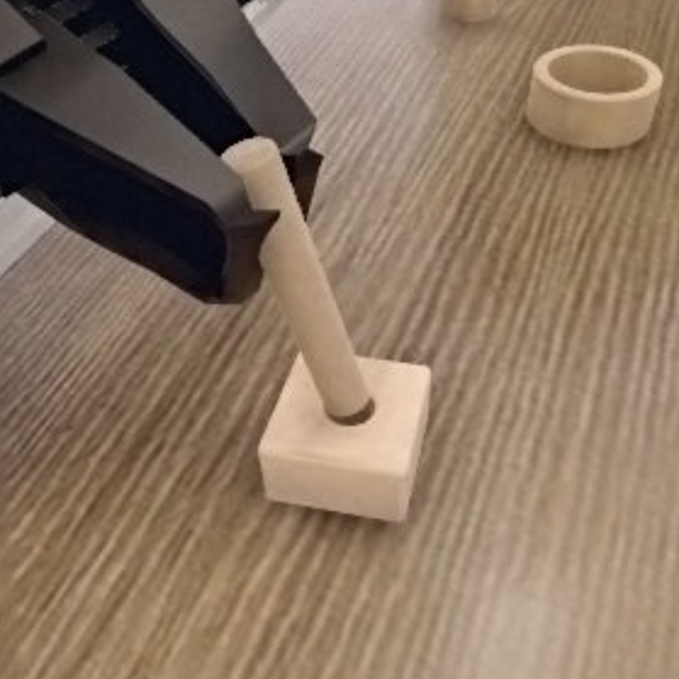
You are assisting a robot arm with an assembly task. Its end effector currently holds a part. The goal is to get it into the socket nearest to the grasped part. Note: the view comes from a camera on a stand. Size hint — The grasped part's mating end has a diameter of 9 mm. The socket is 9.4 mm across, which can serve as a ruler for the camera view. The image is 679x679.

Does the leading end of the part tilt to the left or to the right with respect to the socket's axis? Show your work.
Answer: Leading end at (347, 400)
30 mm back along its center line: (295, 268)
If it were straight, that would be at (342, 265)
The difference has a component of 46.8 px to the left
At about 6.18 px/mm, that's 46.8 / 6.18 = 7.6 mm
Its top leans asin(7.6 / 30) = 15° that way, so its leading end points to the right
Answer: Right

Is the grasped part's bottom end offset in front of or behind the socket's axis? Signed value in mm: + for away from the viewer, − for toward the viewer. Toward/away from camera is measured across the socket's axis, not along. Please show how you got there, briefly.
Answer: Leading end at (347, 400), socket at (349, 405)
Gap along the axis ≈ 2.1 mm
Pushed straight in, it lands at (347, 408)
Its miss has a component of 2.5 px toward the viewer
Scale that way ≈ 3.63 px/mm
Offset = 2.5 / 3.63 = 0.7 mm
Answer: -0.7

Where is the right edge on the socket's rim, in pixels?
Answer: (375, 405)
